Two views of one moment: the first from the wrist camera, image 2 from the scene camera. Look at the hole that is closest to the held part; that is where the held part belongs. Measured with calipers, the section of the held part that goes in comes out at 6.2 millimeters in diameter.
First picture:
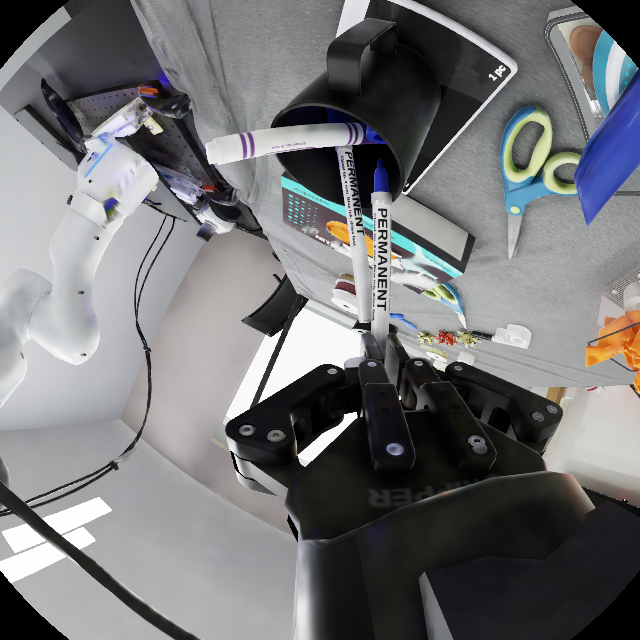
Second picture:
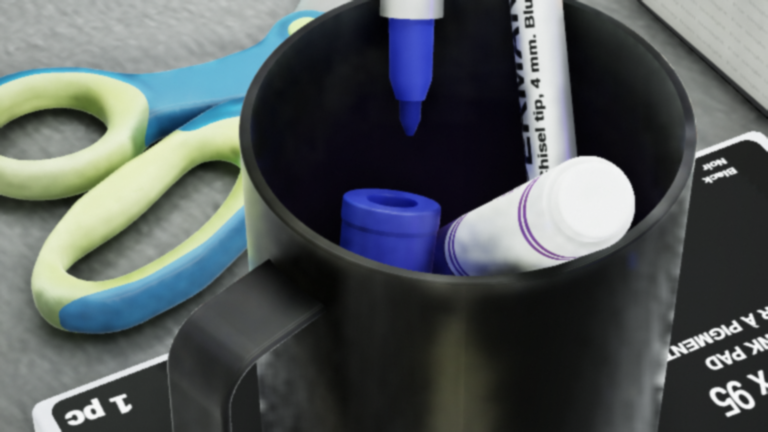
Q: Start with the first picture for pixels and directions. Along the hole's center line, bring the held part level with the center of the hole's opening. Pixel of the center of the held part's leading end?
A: (381, 139)

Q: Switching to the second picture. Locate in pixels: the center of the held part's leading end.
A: (409, 135)

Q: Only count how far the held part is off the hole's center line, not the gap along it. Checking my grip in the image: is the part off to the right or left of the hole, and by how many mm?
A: Right, 1.9 mm

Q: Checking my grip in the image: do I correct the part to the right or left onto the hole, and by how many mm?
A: Left, 1.9 mm

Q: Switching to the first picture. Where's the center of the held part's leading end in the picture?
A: (380, 158)

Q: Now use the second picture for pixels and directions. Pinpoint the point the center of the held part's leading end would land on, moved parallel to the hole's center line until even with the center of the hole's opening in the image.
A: (402, 200)

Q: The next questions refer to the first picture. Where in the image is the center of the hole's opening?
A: (381, 138)

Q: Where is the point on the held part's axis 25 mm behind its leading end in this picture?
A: (381, 197)

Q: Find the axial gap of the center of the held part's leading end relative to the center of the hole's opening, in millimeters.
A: 12.9

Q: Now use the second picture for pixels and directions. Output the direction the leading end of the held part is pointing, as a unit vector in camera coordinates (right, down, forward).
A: [-0.02, 0.98, 0.19]

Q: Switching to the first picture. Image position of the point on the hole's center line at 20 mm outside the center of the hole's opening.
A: (379, 168)

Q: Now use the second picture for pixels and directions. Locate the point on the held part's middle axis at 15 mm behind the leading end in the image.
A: (411, 57)

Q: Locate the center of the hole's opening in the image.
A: (392, 200)

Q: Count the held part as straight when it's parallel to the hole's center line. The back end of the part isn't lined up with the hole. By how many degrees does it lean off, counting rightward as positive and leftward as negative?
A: -5.3°

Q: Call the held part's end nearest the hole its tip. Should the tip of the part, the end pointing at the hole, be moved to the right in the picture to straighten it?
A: No

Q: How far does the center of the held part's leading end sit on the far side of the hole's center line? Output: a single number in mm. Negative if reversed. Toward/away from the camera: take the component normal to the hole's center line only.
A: +1.5

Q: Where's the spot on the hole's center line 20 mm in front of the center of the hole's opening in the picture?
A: (403, 99)

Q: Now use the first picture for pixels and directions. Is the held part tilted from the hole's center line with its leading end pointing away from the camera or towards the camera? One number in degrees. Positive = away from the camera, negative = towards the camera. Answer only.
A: +1.9

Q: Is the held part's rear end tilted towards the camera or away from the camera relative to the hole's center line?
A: towards
